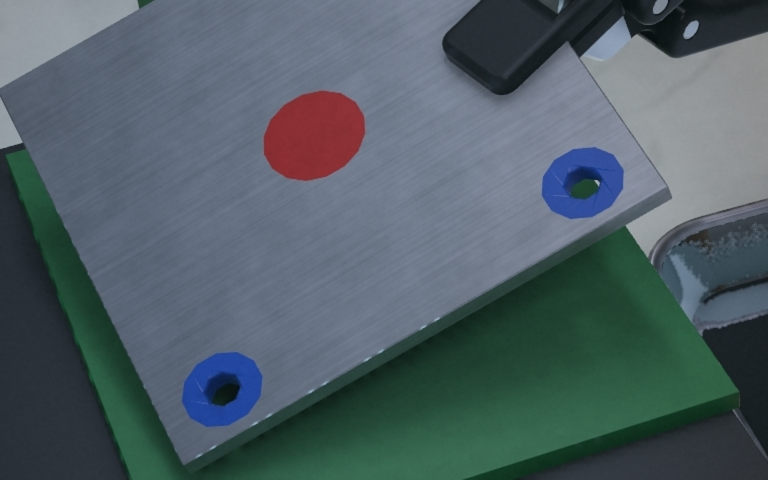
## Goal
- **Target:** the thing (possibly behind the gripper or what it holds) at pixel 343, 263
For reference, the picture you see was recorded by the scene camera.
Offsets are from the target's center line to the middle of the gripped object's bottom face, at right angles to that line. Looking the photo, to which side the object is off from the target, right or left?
Left
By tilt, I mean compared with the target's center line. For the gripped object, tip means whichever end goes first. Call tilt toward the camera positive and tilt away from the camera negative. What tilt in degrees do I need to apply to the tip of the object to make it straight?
+17°
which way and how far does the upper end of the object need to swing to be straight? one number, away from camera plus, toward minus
+17°
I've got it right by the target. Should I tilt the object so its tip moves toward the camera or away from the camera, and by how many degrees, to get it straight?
Tip toward the camera, 17°
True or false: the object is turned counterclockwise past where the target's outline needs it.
True
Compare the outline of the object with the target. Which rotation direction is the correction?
Clockwise
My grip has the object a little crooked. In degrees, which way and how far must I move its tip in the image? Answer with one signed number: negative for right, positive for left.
12°
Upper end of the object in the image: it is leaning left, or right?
left
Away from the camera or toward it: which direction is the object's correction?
Toward the camera.
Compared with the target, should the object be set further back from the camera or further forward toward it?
Further forward
